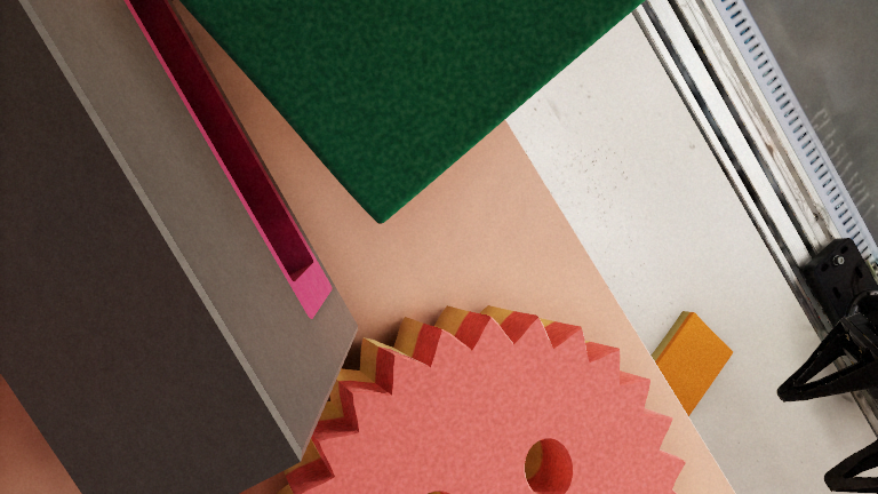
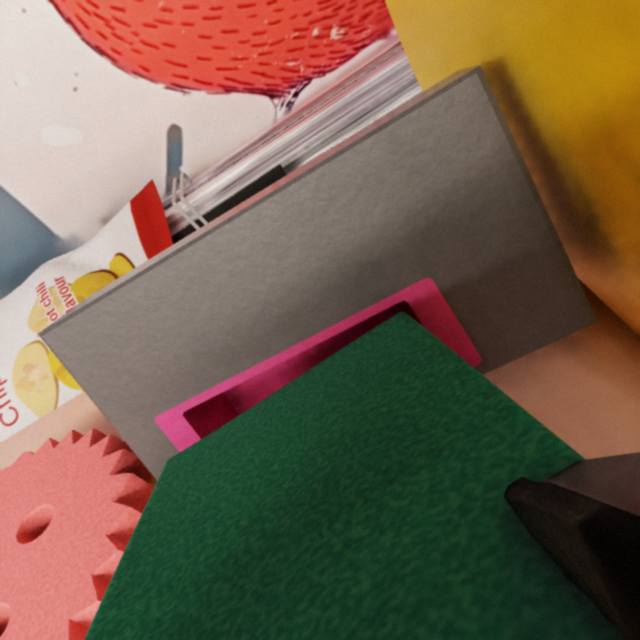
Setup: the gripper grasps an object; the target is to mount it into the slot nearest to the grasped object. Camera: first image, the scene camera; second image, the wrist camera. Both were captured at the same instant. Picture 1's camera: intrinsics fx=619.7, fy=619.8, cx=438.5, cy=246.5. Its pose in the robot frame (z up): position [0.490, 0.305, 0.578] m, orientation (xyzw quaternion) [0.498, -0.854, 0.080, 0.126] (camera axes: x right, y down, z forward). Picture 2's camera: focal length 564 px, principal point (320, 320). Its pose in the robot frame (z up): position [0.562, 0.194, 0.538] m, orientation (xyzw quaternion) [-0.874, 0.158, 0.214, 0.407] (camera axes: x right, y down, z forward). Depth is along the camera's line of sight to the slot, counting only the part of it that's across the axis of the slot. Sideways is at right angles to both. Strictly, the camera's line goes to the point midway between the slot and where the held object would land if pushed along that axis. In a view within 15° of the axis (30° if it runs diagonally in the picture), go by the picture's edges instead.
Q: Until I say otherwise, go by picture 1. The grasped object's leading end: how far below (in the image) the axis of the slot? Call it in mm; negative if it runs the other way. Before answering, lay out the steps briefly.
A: Leading end at (275, 93), slot at (221, 128)
Gap along the axis ≈ 13.3 mm
Pushed straight in, it lands at (220, 124)
Its miss has a component of 3.9 px up in the image
Scale that way ≈ 5.1 px/mm
Offset = 3.9 / 5.1 = 0.8 mm
Final answer: -0.8
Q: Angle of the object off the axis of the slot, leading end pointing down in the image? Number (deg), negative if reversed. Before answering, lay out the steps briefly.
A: Leading end at (275, 93)
20 mm back along its center line: (346, 27)
If it were straight, that would be at (360, 46)
The difference has a component of 23.3 px up in the image
At about 5.26 px/mm, that's 23.3 / 5.26 = 4.4 mm
Its rear end leans asin(4.4 / 20) = 13° that way, so its leading end points down in the image
Final answer: 13
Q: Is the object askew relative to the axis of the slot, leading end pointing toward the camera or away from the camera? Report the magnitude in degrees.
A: 3° away
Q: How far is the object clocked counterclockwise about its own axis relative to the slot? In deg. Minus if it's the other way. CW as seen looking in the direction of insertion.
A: 2
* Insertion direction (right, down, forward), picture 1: [-0.88, 0.47, 0.07]
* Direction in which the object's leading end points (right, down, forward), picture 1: [-0.76, 0.62, 0.19]
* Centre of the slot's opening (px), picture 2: (310, 391)
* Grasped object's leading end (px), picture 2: (309, 417)
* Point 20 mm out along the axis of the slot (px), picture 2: (303, 434)
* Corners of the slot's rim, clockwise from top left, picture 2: (181, 413), (408, 295), (449, 368), (226, 473)
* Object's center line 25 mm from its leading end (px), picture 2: (314, 464)
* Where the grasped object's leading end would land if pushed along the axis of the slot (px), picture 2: (313, 390)
